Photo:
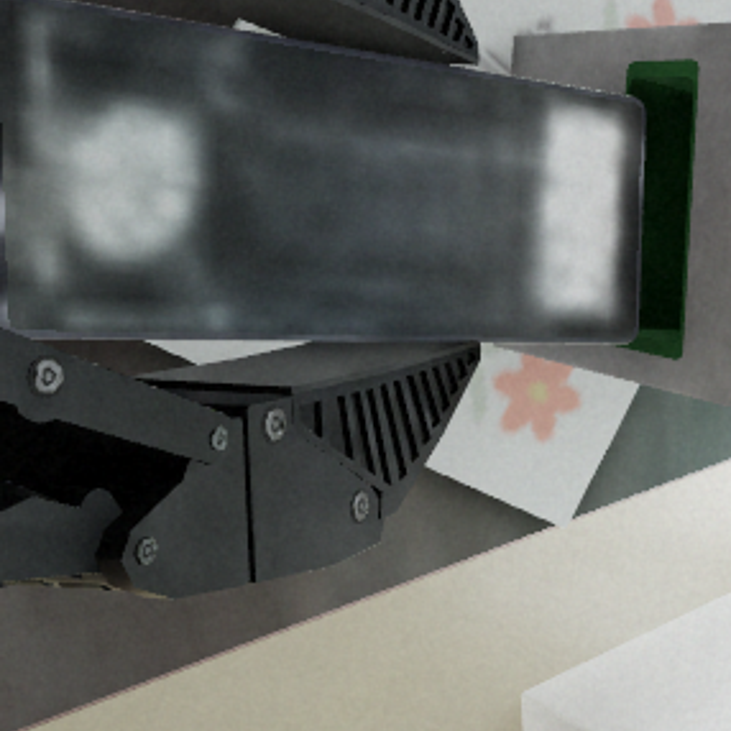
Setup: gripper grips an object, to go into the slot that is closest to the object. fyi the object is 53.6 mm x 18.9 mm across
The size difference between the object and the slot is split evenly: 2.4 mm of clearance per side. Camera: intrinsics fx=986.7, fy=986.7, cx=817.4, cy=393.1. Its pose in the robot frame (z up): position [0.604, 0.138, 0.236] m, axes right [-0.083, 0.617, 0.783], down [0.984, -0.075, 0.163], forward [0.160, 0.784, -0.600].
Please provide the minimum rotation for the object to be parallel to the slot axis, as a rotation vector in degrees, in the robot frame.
[-16, 0, -1]
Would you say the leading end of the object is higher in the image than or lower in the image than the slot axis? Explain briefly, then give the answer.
Leading end at [628, 222], slot at [654, 209]
Gap along the axis ≈ 4.3 mm
Pushed straight in, it lands at [642, 223]
Its miss has a component of 15.8 px down in the image
Scale that way ≈ 4.43 px/mm
Offset = 15.8 / 4.43 = 3.6 mm
Final answer: Lower
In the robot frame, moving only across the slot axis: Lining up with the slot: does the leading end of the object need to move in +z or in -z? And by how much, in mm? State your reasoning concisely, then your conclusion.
Move down in the image ≈ -3.6 mm, along [1.00, -0.03, -0.03]
Move away from the camera ≈ -3.4 mm, along [-0.03, 0.00, -1.00]
z: -3.6 × -0.03 + -3.4 × -1.0 = 3.5 mm
Final answer: +z, 3.5 mm
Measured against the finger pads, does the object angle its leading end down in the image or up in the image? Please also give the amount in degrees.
Down, 2°
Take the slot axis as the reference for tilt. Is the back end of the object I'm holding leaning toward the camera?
No.
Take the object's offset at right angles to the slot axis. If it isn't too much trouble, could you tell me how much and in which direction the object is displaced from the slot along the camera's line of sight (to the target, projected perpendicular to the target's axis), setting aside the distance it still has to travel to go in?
3.4 mm away from the camera
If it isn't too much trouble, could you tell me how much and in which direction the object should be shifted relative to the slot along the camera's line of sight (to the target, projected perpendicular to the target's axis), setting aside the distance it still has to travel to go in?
3.4 mm toward the camera
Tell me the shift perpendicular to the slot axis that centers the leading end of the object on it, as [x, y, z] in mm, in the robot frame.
[-3.5, 0.1, 3.5]
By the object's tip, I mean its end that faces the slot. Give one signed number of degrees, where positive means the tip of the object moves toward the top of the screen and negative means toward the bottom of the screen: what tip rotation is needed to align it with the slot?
-2
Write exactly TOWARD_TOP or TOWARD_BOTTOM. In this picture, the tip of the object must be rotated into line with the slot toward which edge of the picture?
TOWARD_BOTTOM
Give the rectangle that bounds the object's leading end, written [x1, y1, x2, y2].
[605, 101, 648, 340]
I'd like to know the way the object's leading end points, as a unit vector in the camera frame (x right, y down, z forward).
[0.80, -0.02, 0.59]
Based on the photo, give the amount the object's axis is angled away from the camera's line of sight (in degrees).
65°
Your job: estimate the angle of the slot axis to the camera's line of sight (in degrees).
48°
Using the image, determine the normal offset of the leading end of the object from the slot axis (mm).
5.0 mm
